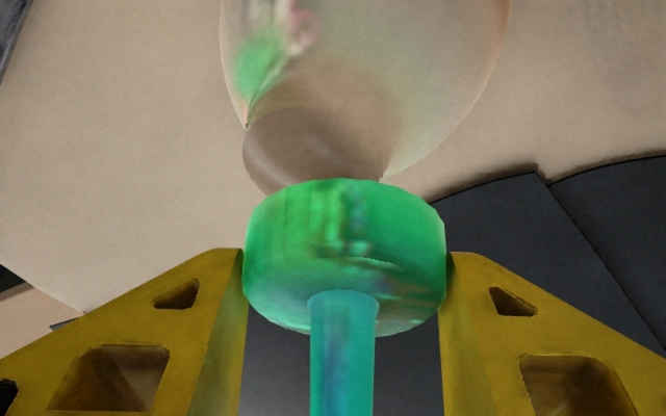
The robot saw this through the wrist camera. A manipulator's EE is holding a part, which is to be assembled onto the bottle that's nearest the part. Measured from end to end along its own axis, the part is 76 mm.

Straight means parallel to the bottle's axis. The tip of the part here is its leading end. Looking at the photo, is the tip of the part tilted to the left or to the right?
To the left.

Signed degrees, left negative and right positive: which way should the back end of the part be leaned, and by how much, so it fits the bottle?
-12°

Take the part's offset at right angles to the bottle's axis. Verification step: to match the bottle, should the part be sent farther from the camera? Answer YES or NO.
NO

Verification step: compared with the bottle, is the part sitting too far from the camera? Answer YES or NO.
YES

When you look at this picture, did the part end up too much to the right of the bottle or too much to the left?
right

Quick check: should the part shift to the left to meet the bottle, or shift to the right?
It should shift to the left.

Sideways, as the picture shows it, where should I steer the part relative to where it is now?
Further left

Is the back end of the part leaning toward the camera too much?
No

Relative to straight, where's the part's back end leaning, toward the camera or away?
It's leaning away from the camera.
